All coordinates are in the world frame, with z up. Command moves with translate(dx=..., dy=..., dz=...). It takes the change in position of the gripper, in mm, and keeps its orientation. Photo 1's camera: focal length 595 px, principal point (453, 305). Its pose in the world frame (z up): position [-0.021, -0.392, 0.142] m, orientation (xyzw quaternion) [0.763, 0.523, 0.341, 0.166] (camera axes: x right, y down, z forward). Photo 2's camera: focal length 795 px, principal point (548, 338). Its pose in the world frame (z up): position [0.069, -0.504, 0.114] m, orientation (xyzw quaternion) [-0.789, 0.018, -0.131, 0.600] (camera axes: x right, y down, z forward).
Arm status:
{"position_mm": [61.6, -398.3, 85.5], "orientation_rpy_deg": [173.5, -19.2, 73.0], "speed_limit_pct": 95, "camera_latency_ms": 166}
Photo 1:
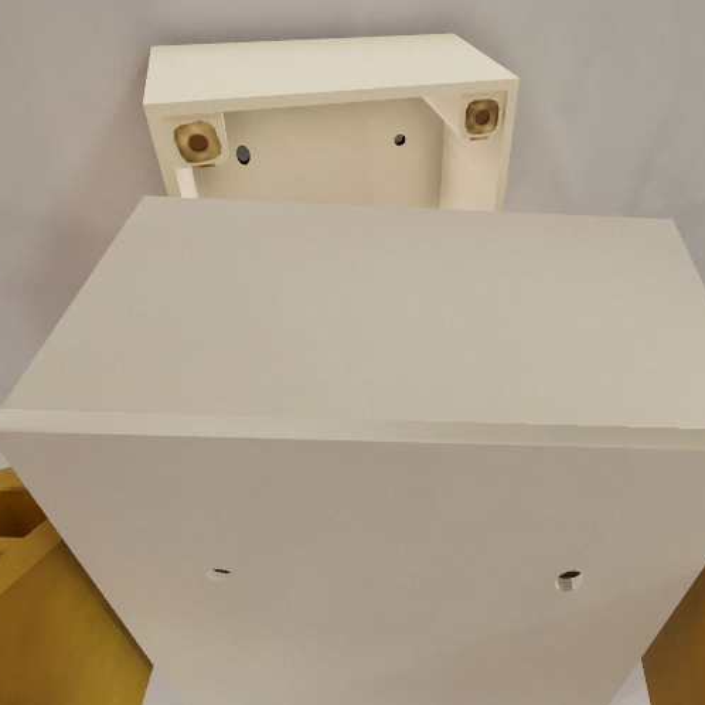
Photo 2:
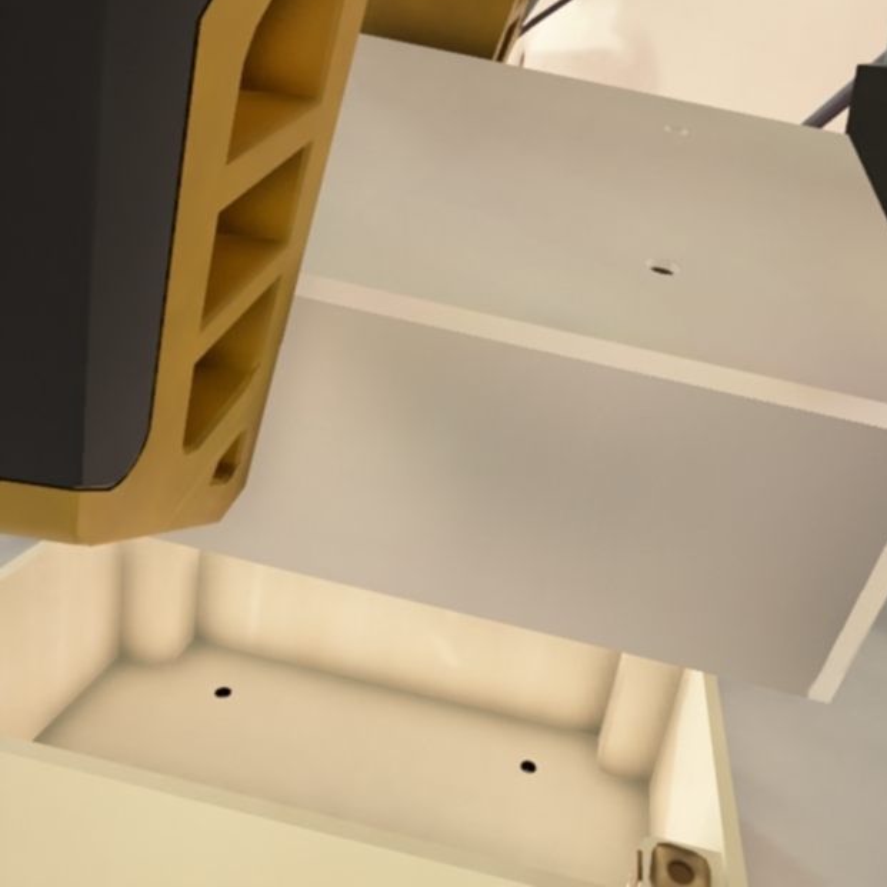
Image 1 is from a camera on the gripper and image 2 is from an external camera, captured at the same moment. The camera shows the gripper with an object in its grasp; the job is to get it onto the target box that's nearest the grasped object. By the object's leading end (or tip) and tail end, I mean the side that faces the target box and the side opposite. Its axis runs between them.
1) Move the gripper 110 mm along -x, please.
translate(dx=-110.0, dy=0.0, dz=0.0)

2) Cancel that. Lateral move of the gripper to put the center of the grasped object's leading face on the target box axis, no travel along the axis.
translate(dx=0.1, dy=0.9, dz=0.0)

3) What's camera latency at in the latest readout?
166 ms
